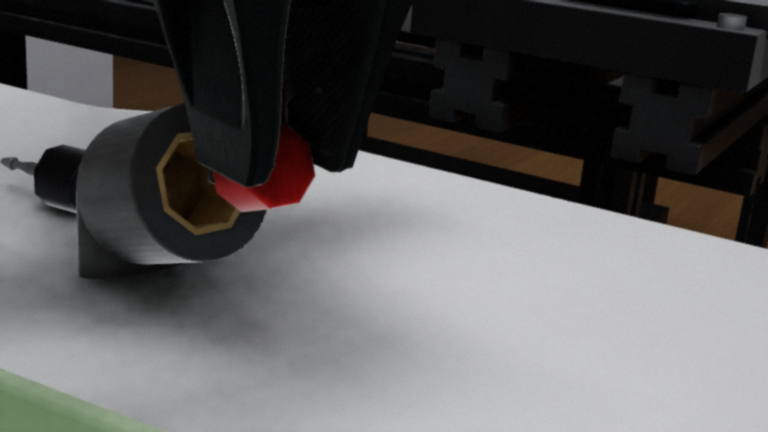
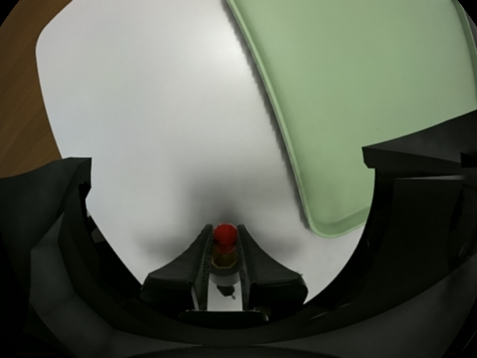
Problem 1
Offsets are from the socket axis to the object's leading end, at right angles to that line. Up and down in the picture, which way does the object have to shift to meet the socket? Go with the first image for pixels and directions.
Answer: Down
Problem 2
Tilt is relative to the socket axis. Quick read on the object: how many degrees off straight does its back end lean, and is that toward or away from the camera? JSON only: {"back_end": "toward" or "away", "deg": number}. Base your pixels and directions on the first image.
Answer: {"back_end": "toward", "deg": 6}
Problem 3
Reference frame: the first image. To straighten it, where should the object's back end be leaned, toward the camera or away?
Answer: It should be leaned away from the camera.
